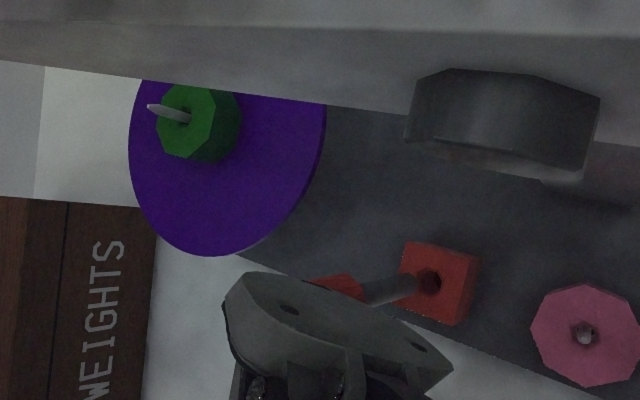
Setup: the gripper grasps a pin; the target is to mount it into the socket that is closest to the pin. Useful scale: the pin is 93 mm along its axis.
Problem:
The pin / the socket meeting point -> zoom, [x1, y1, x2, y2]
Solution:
[360, 230, 460, 330]
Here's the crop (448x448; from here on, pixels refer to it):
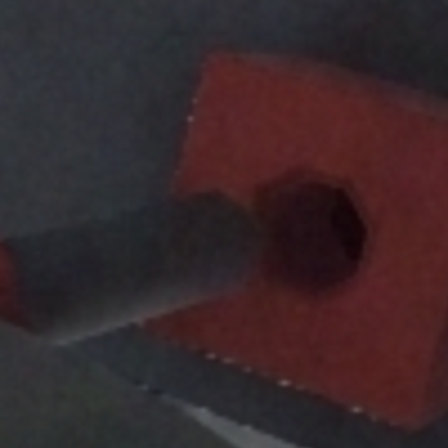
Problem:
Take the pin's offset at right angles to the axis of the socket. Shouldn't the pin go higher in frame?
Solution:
No
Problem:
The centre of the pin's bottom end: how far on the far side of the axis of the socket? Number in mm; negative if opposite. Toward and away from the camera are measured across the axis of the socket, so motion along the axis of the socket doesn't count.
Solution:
2.1
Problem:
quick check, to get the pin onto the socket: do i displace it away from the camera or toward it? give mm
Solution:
toward the camera, 2.1 mm
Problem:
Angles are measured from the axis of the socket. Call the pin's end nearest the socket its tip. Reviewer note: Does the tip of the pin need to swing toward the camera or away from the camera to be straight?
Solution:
The tip needs to swing 12° away from the camera.
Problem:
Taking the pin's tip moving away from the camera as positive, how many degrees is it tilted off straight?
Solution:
-12°
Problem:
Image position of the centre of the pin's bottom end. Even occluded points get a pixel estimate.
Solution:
(233, 236)
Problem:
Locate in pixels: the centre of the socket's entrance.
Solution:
(307, 235)
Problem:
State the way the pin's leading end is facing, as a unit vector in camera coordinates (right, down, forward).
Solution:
[0.67, -0.01, 0.74]
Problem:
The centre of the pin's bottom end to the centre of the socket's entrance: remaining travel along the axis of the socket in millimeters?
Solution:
16.4 mm
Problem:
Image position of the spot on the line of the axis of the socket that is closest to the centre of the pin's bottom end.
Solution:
(257, 247)
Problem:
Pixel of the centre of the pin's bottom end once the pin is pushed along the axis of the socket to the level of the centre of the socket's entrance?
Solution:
(285, 225)
